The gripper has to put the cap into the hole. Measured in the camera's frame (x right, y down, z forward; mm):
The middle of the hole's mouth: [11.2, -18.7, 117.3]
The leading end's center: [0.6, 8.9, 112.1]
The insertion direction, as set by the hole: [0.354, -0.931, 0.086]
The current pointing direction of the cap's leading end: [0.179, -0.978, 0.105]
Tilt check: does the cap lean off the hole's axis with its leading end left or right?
left

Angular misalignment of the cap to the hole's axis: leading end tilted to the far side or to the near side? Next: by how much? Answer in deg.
far side, 1°

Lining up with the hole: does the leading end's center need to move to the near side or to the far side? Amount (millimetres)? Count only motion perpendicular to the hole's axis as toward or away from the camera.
far side, 2.6 mm
